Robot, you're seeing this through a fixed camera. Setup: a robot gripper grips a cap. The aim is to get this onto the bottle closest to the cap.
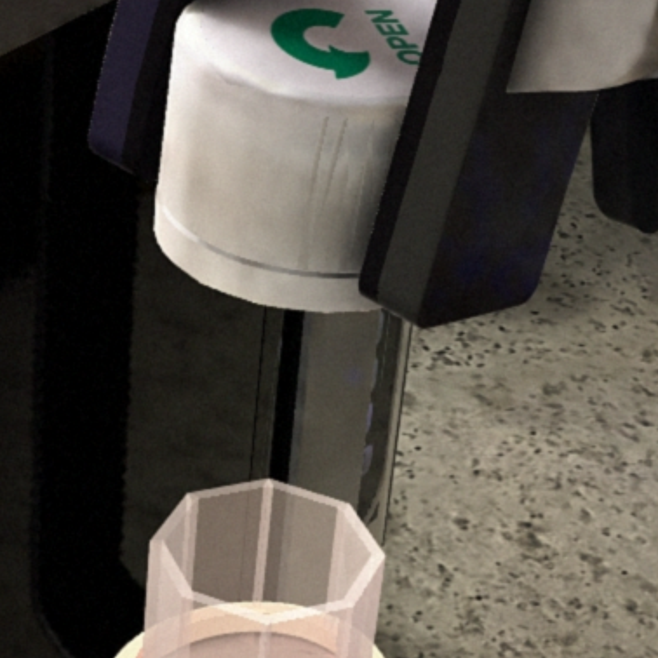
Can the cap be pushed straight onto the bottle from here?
Not yet. Shift the cap 1.3 mm left and 1.7 mm toward the camera. Then push it straight on.
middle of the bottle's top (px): (268, 548)
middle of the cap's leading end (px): (313, 236)
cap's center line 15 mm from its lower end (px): (328, 104)
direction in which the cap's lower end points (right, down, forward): [-0.11, 0.82, 0.56]

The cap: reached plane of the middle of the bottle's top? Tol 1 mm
no
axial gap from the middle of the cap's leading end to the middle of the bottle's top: 38.3 mm
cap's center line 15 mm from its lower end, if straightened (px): (328, 102)
